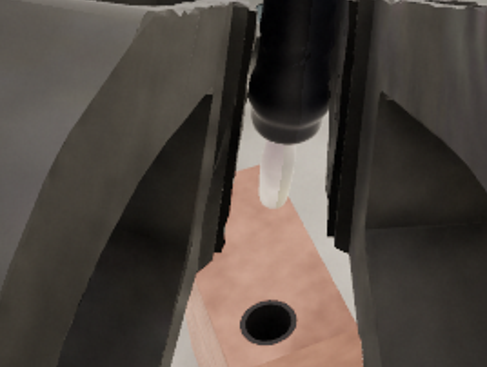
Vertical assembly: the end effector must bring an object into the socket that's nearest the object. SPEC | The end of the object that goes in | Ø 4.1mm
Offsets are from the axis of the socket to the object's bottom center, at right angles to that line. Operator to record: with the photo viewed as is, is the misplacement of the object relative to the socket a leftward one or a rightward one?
Rightward

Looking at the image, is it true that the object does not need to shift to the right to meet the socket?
Yes

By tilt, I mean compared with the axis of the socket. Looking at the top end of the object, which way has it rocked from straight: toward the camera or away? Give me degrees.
Toward the camera, 10°

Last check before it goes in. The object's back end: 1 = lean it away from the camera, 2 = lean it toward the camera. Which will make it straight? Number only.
1

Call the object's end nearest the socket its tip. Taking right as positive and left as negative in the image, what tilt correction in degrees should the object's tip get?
8°

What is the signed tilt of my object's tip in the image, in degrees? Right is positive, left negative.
-8°

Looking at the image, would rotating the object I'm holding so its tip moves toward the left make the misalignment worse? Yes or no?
Yes
